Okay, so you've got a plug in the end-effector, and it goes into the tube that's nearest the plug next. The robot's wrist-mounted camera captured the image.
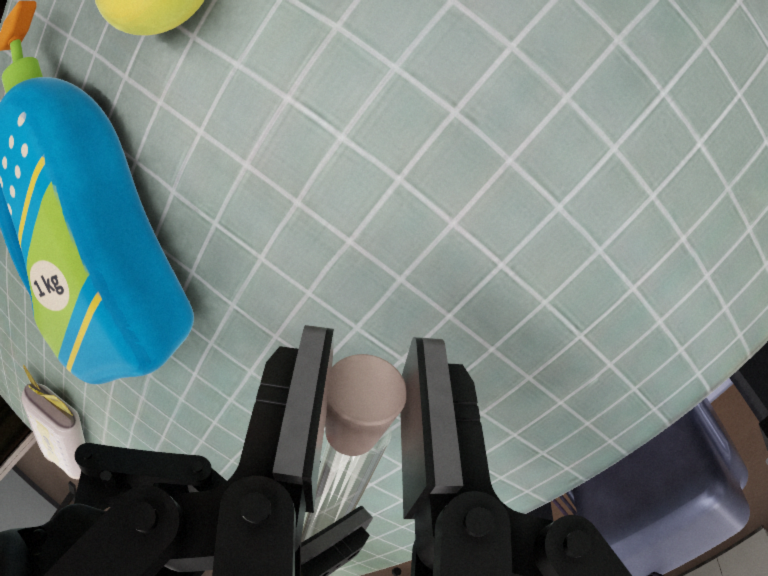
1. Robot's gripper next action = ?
Tilt the plug's back end 14 deg further from the camera, pivoting on its leading end. Shift the plug 2.7 mm to the right and 7.4 mm further from the camera. Then guide it straight in.

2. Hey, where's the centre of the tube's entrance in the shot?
[362, 427]

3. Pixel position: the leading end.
[351, 432]

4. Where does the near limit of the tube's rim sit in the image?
[355, 447]

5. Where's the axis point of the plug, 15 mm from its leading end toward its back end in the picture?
[359, 410]

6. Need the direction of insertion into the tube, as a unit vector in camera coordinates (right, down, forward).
[-0.27, 0.83, 0.49]

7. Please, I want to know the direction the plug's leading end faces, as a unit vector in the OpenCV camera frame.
[-0.20, 0.69, 0.69]

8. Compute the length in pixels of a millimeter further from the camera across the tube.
2.4

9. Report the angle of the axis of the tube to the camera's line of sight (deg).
40 deg

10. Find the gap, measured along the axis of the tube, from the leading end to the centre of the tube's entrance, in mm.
4.8 mm

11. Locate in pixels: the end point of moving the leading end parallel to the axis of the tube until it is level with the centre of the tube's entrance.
[348, 441]

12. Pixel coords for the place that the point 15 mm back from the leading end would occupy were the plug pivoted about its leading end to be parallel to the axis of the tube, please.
[363, 399]
